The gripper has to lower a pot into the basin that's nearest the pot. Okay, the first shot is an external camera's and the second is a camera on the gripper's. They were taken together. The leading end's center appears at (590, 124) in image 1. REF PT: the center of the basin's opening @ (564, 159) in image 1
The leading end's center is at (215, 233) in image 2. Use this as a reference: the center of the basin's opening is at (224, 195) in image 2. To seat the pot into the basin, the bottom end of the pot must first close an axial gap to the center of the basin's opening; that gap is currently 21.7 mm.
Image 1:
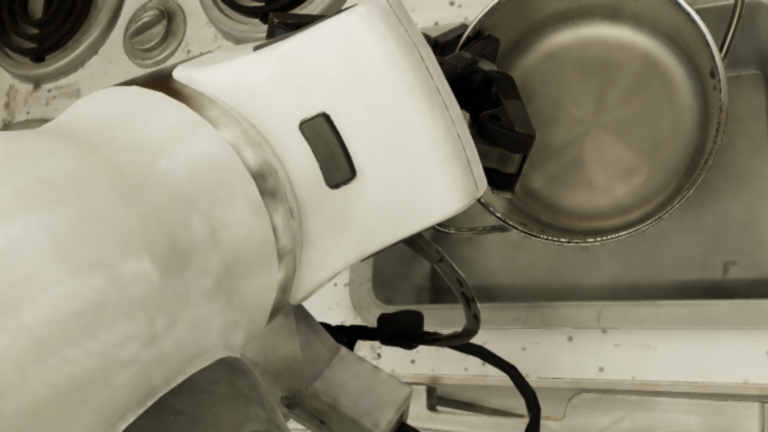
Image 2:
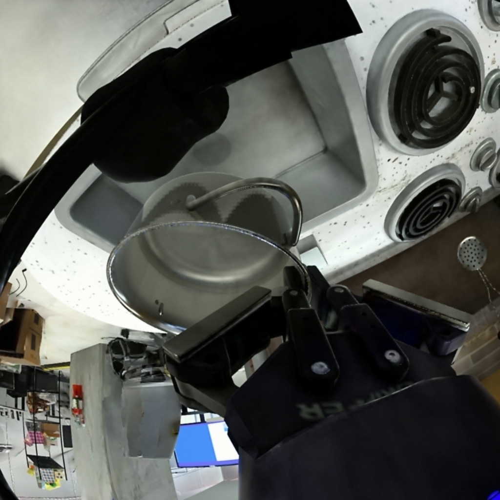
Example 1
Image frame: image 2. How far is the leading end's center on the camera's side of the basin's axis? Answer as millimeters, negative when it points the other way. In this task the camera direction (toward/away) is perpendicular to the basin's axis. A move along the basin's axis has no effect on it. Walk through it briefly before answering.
Image 2: leading end at (215, 233), basin at (224, 195)
Image 1: leading end at (590, 124), basin at (564, 159)
Let g be the gap along the axis, d the offset away from image 2's camera, and s the offset to the right in image 2
s ≈ -11.8 mm
In image 2 it looks 27.6 mm out along the axis: 0.66 g + 0.75 d + 0.03 s = 27.6
In image 1 it looks 21.6 mm across the axis (right is positive): 0.89 d - 0.46 s = 21.6
Solving: g = 21.7 mm, d = 18.2 mm
=> -18.2
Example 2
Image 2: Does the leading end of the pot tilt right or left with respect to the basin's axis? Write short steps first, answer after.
Leading end at (215, 233)
50 mm back along its center line: (208, 286)
If it were straight, that would be at (224, 290)
The difference has a component of 14.4 px left
At about 1.52 px/mm, that's 14.4 / 1.52 = 9.5 mm
Its tail end leans asin(9.5 / 50) = 11° that way, so its leading end points right
=> Right
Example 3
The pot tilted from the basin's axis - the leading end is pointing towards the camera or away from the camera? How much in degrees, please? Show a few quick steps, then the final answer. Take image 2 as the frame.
Leading end at (215, 233)
50 mm back along its center line: (208, 286)
If it were straight, that would be at (224, 290)
The difference has a component of 4.9 px towards the camera
At about 0.72 px/mm, that's 4.9 / 0.72 = 6.8 mm
Its tail end leans asin(6.8 / 50) = 8° that way, so its leading end points away from the camera
=> 8° away
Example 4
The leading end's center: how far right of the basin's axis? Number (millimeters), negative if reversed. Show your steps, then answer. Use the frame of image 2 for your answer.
Leading end at (215, 233), basin at (224, 195)
Gap along the axis ≈ 21.7 mm
Pushed straight in, it lands at (212, 214)
Its miss has a component of 14.5 px left
Scale that way ≈ 1.23 px/mm
Offset = 14.5 / 1.23 = 11.8 mm
=> -11.8
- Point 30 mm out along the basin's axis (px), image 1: (550, 141)
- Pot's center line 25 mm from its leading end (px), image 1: (585, 117)
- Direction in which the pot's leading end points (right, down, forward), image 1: [0.32, 0.05, 0.95]
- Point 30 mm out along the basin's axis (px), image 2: (229, 223)
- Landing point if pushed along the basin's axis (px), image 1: (599, 138)
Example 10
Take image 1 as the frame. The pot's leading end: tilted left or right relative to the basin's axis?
Left
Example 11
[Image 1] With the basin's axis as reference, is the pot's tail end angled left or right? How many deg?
5° right
